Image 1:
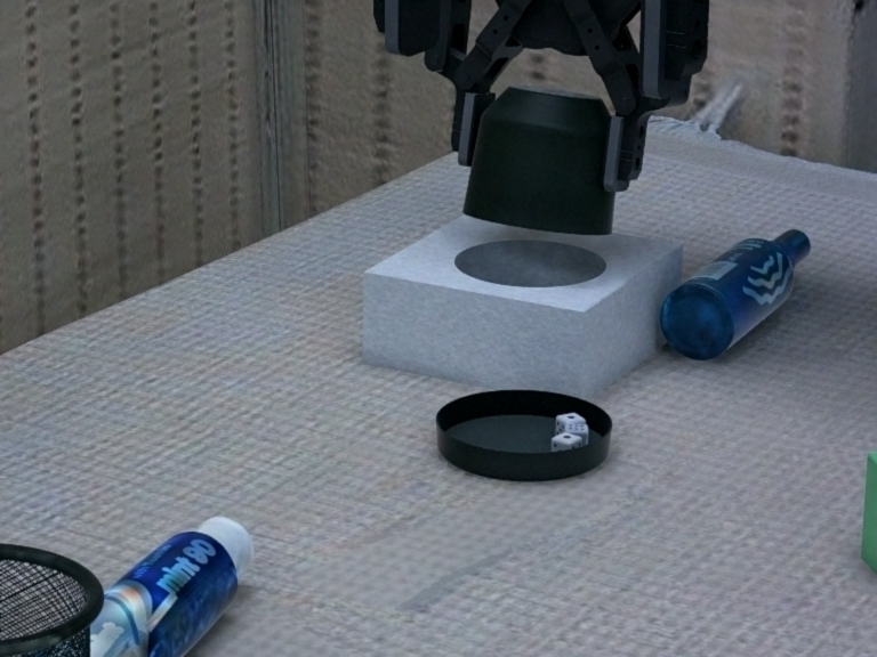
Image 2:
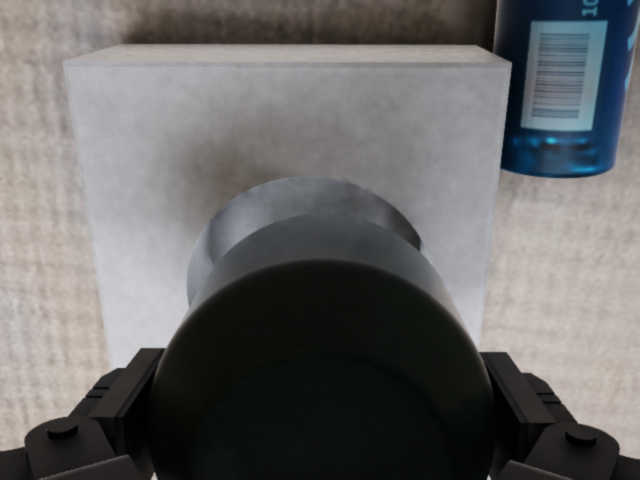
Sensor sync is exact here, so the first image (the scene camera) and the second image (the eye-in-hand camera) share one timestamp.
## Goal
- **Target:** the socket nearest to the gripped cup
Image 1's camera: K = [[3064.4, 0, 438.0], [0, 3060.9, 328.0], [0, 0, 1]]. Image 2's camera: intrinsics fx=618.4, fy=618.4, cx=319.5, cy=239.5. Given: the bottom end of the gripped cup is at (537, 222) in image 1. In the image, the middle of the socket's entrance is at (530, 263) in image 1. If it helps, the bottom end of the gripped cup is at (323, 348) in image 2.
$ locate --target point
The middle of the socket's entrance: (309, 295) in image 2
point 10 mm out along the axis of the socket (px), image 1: (531, 244)
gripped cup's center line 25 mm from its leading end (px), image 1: (544, 173)
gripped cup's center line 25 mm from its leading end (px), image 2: (322, 384)
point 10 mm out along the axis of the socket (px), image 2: (308, 310)
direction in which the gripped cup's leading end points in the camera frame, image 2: [0.01, -0.17, 0.99]
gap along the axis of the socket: 24 mm
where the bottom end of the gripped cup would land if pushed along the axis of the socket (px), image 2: (325, 307)
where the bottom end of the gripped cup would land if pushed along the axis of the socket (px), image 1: (535, 267)

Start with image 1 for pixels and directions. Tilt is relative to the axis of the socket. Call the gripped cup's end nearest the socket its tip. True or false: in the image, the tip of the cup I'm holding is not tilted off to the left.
False

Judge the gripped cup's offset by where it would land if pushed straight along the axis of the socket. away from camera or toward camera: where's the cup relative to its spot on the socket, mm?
toward camera, 6 mm

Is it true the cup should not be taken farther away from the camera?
No

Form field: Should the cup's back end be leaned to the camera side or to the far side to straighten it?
The back end should be leaned 11° to the camera side.

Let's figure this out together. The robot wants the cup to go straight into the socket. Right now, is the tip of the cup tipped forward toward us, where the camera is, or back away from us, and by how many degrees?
Forward toward us, 11 degrees.
